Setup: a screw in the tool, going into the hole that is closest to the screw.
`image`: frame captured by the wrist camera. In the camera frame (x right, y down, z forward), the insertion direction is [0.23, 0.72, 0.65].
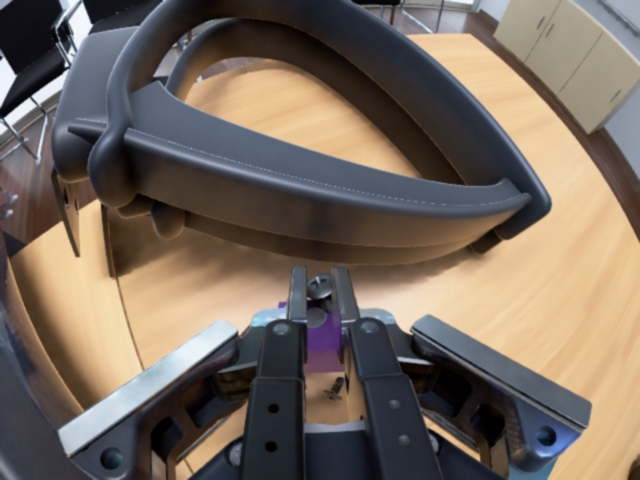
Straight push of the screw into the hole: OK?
No. Swing the screw's tail end 6.5° closer to the camera, pivoting on its leading end. Move the screw 7.9 mm left. Then push it straight in.
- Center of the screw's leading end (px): [329, 308]
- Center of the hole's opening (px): [314, 317]
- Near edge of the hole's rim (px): [318, 325]
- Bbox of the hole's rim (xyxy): [303, 307, 325, 326]
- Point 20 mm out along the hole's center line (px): [302, 292]
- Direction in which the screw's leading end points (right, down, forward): [0.28, 0.78, 0.57]
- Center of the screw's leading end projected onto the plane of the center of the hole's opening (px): [330, 311]
